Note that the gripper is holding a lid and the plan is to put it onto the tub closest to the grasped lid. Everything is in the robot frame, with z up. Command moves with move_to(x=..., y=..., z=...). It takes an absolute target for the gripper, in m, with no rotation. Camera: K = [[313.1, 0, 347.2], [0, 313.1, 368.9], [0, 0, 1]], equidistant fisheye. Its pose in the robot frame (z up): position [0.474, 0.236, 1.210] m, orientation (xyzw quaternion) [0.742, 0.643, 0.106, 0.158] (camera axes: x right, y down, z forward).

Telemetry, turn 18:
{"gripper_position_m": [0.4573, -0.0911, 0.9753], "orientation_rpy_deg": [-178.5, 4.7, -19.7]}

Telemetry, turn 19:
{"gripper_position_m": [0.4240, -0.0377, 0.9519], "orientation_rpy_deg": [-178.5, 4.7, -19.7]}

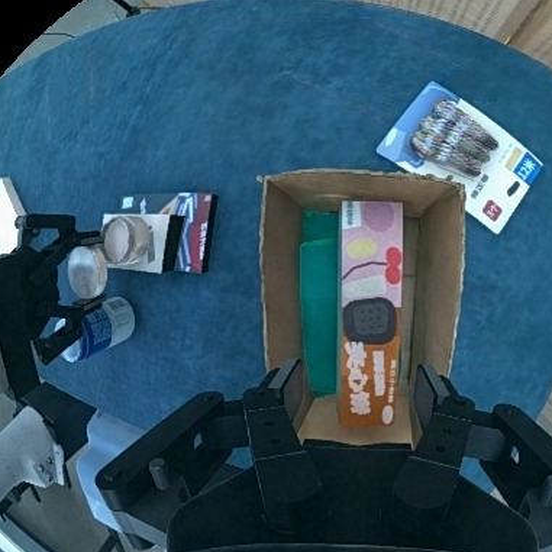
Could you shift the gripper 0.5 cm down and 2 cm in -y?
move_to(x=0.4240, y=-0.0577, z=0.9469)
